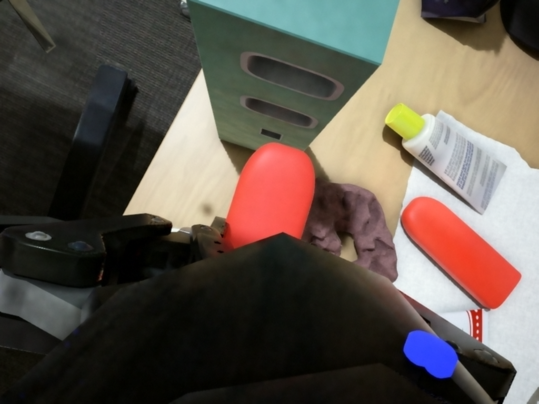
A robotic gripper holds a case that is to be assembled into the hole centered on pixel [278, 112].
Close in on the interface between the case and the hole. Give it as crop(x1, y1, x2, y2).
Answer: crop(200, 20, 460, 280)
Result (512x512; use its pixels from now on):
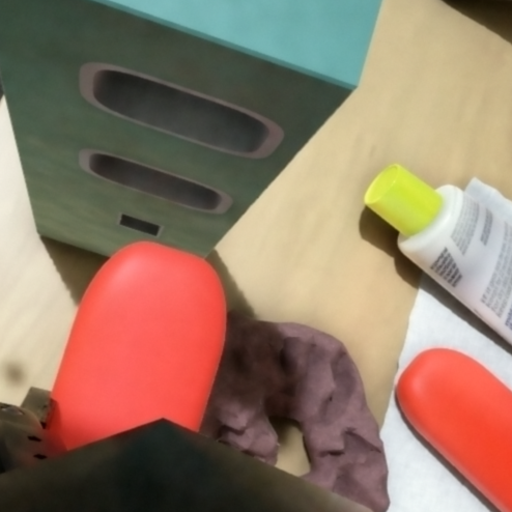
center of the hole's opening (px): [154, 183]
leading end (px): [174, 249]
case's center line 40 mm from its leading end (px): [129, 395]
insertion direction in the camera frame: [0.29, -0.95, 0.09]
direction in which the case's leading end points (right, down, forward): [0.29, -0.95, -0.14]
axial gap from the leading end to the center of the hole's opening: 20.2 mm
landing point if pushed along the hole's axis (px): [196, 176]
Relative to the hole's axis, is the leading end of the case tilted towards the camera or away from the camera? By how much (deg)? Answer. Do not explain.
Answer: towards, 13 degrees
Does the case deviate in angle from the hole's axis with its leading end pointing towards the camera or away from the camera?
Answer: towards
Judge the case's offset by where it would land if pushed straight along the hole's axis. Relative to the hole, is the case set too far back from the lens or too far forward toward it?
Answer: Too far forward toward the lens, 14.2 mm.
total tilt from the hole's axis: 13 degrees
